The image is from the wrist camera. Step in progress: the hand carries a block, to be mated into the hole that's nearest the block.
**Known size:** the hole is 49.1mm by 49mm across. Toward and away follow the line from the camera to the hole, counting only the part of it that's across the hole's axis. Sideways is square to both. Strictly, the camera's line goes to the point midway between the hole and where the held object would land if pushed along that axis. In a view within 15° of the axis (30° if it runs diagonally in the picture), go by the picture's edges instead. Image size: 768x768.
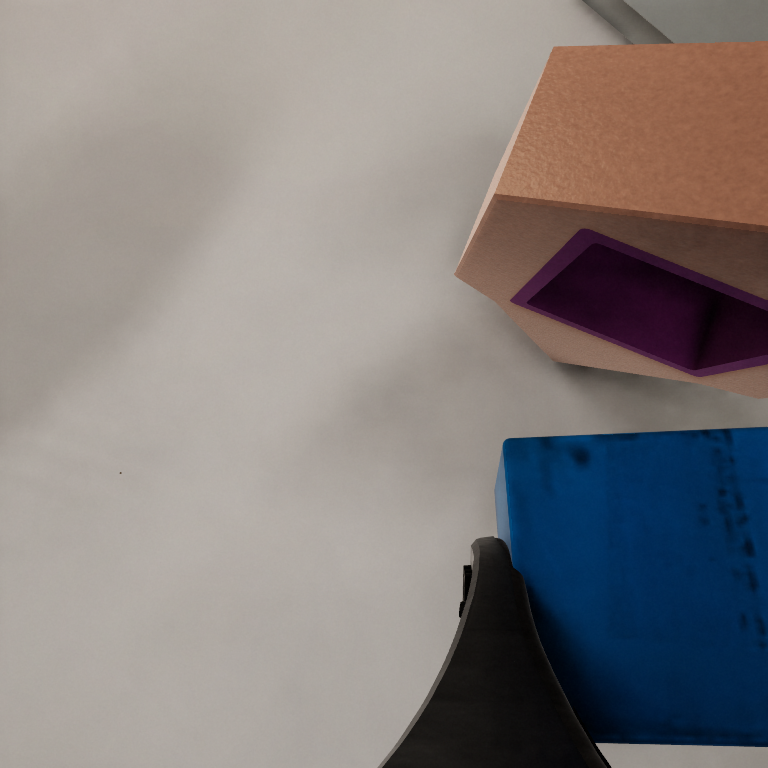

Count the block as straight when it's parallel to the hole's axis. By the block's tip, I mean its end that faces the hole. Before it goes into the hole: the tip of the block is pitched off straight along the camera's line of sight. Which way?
Away from the lens
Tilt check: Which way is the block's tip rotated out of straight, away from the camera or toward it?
The tip is rotated 7° away from the camera.
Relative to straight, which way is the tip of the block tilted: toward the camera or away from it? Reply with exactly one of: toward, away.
away
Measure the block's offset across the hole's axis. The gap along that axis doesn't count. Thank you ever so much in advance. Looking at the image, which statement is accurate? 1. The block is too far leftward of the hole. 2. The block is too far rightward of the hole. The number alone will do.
2
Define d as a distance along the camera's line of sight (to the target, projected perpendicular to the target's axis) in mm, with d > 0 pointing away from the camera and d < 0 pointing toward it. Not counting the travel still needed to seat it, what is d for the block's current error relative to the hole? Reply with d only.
-5.3
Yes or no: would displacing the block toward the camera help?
No
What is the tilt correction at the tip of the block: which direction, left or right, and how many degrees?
Right, 26°
